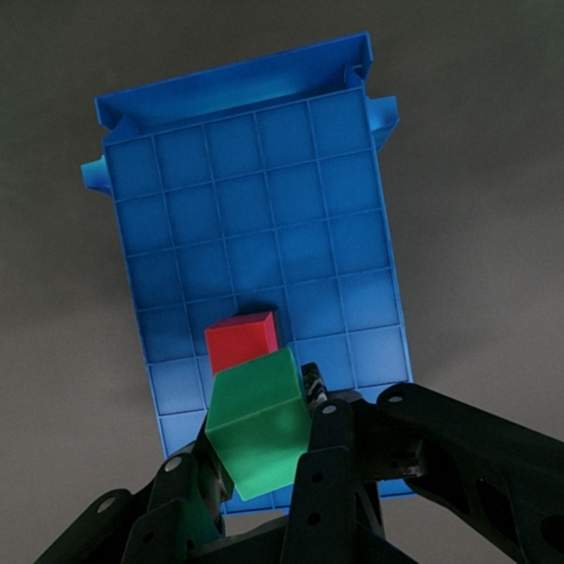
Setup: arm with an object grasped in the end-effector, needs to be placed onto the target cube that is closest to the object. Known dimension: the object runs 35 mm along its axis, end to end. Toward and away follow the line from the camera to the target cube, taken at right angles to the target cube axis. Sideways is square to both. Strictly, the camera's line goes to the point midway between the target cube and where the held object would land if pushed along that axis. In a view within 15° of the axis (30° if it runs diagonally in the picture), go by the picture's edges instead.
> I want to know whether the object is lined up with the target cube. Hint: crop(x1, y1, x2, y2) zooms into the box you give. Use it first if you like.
crop(160, 300, 380, 520)
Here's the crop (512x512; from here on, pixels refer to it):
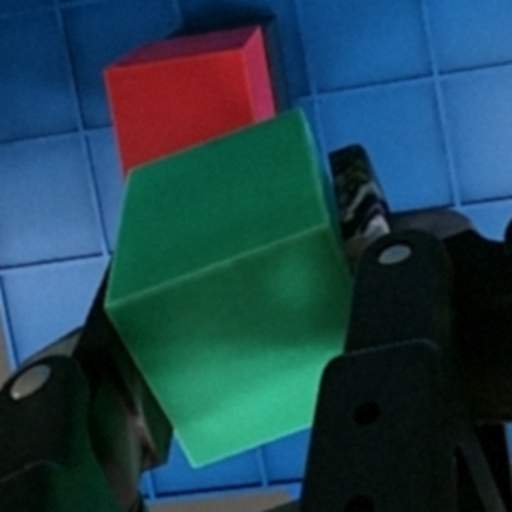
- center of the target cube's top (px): [185, 129]
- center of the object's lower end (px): [246, 209]
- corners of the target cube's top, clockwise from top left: [101, 68], [244, 46], [269, 190], [127, 209]
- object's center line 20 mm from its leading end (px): [252, 282]
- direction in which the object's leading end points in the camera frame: [-0.10, -0.30, 0.95]
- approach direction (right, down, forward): [0.08, -0.06, 0.99]
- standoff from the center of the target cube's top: 0.0317 m
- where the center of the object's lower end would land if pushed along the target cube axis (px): [264, 155]
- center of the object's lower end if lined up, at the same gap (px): [150, 176]
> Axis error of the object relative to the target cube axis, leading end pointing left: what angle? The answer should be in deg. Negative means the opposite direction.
15.4
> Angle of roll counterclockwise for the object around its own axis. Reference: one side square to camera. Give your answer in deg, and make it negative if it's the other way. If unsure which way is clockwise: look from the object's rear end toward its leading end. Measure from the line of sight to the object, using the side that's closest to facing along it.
16.8
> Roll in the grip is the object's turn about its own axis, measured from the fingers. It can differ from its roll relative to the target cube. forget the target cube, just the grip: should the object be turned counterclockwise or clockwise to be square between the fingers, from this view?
counterclockwise
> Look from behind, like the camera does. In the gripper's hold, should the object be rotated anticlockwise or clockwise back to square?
It should be rotated anticlockwise by 1.5 degrees.
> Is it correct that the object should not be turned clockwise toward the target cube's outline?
No
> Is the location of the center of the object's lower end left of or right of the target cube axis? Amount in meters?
0.0198 m right
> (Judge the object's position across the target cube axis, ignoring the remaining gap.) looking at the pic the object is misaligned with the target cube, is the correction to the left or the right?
to the left
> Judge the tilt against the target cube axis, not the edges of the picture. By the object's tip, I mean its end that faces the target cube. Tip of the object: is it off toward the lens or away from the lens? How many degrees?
Toward the lens, 7.9°
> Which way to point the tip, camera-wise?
Away from the camera.
